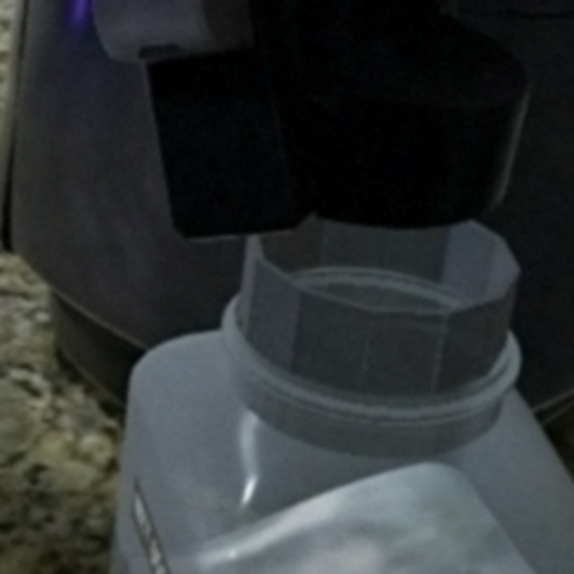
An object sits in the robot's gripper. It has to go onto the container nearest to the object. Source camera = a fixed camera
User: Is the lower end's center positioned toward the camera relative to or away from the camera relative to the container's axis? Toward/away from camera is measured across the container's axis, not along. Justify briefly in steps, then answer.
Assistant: Lower end at (337, 148), container at (385, 247)
Gap along the axis ≈ 27.5 mm
Pushed straight on, it lands at (315, 300)
Its miss has a component of 62.2 px toward the camera
Scale that way ≈ 2.56 px/mm
Offset = 62.2 / 2.56 = 24.3 mm
=> toward

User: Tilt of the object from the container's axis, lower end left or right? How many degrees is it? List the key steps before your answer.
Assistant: Lower end at (337, 148)
10 mm back along its center line: (350, 91)
If it were straight, that would be at (345, 90)
The difference has a component of 5.2 px right
At about 6.35 px/mm, that's 5.2 / 6.35 = 0.8 mm
Its top leans asin(0.8 / 10) = 5° that way, so its lower end points left
=> 5° left

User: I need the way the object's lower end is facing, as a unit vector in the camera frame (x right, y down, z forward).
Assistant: [-0.25, 0.91, 0.33]

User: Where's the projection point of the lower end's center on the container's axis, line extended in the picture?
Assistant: (407, 106)

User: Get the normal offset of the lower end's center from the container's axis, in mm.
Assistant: 26.6
